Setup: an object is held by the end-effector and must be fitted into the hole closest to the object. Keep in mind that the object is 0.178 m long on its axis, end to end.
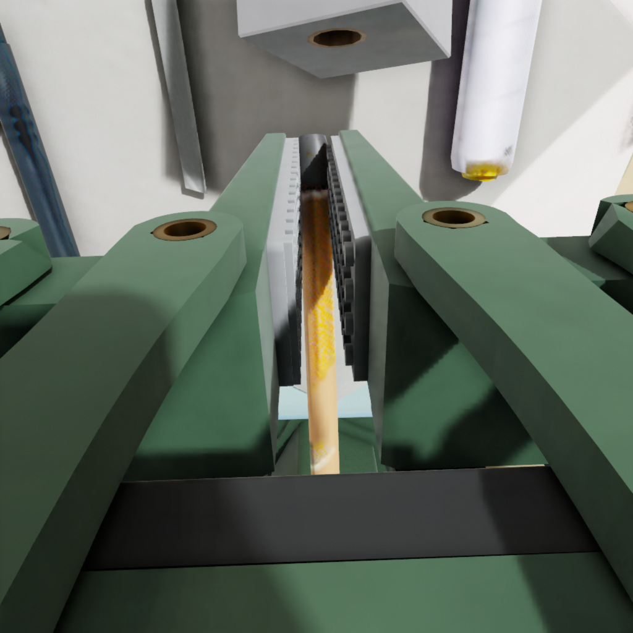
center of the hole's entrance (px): [337, 38]
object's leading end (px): [312, 136]
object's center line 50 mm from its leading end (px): [319, 334]
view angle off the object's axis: 81 degrees
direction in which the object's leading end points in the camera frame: [-0.04, -0.98, -0.19]
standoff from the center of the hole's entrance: 20.9 mm
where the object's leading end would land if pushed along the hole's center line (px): [309, 42]
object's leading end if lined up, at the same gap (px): [338, 133]
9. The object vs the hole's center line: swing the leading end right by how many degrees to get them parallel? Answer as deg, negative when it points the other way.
1
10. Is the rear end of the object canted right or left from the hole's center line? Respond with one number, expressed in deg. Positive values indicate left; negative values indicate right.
-1
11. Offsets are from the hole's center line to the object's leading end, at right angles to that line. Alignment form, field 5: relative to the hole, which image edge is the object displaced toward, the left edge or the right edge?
Left edge
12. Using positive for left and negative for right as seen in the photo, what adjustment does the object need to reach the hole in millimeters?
-6.5 mm
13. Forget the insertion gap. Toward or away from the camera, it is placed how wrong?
Too far away from the camera
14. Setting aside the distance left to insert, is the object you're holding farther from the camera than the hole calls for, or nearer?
Farther
